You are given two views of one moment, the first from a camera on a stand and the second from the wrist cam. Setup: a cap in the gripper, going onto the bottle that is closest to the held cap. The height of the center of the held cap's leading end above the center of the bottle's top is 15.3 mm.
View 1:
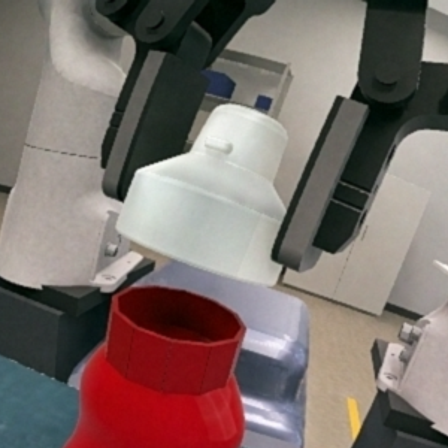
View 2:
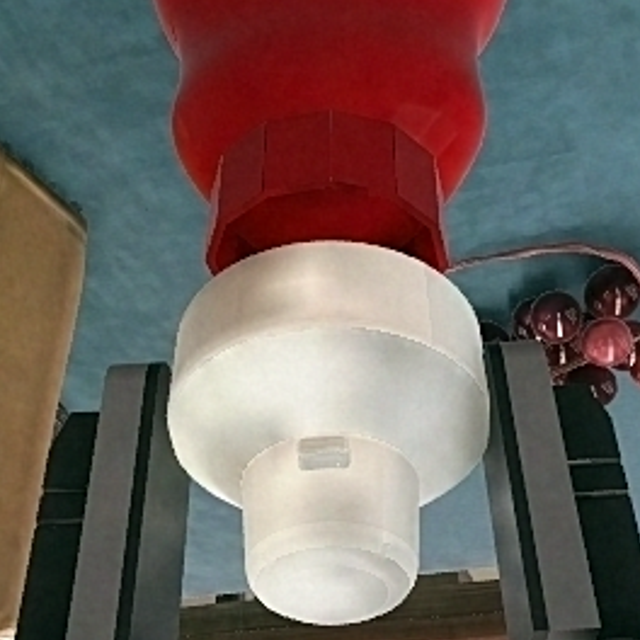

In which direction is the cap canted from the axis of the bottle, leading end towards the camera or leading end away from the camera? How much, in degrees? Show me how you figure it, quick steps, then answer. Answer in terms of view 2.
Leading end at [328, 351]
30 mm back along its center line: [331, 543]
If it were straight, that would be at [327, 562]
The difference has a component of 15.2 px towards the camera
At about 3.11 px/mm, that's 15.2 / 3.11 = 4.9 mm
Its rear end leans asin(4.9 / 30) = 9° that way, so its leading end points away from the camera
=> Away, 9°
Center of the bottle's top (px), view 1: [179, 311]
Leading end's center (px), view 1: [195, 255]
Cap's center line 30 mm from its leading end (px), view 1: [243, 140]
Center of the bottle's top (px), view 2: [326, 262]
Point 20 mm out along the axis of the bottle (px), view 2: [325, 380]
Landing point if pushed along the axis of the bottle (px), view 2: [329, 263]
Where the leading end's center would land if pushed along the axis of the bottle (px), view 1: [180, 312]
